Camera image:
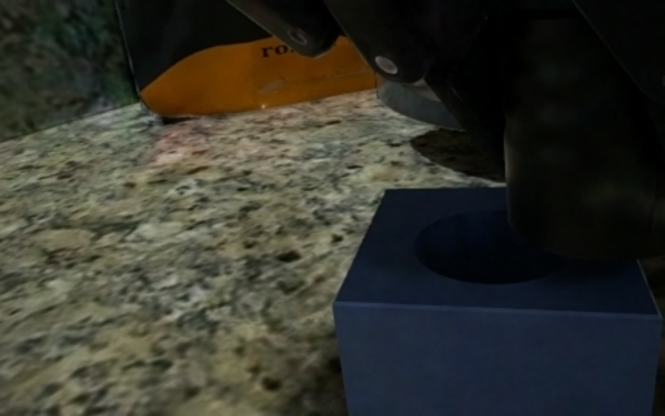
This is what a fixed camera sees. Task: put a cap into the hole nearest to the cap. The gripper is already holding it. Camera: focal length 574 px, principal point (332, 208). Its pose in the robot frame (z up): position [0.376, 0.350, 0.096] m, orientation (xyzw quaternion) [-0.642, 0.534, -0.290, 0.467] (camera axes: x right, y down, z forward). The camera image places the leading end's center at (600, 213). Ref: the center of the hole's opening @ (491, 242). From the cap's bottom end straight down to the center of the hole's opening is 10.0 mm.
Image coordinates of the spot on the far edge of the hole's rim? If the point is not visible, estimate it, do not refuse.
(497, 210)
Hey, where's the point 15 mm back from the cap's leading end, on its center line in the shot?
(602, 132)
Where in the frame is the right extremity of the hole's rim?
(575, 246)
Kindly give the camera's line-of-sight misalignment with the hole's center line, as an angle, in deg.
62
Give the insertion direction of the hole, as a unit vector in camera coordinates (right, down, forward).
[0.13, 0.91, 0.40]
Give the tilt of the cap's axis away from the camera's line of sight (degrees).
62
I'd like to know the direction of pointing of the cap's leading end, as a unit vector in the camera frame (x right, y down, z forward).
[0.17, 0.89, 0.43]
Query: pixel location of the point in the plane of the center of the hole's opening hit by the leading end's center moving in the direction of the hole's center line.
(596, 263)
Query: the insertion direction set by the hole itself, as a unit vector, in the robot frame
[0.00, 0.00, -1.00]
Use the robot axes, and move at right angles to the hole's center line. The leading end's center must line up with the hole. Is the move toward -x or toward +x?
+x
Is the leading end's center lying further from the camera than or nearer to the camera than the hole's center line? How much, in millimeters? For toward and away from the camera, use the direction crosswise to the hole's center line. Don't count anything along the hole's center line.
7 mm nearer
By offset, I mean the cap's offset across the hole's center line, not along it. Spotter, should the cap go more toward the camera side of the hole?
No
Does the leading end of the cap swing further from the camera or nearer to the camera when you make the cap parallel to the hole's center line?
Nearer
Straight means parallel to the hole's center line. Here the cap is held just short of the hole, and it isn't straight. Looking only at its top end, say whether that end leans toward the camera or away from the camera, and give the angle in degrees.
Toward the camera, 3°
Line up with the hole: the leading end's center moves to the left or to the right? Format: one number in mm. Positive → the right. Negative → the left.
-19
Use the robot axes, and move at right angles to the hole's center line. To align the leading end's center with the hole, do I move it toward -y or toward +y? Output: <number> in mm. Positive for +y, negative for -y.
19
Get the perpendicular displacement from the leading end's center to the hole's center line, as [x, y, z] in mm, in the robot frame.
[7.7, 18.6, 0.0]
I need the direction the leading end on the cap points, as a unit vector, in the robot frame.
[0.05, -0.04, -1.00]
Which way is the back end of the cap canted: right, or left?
It's canted left.
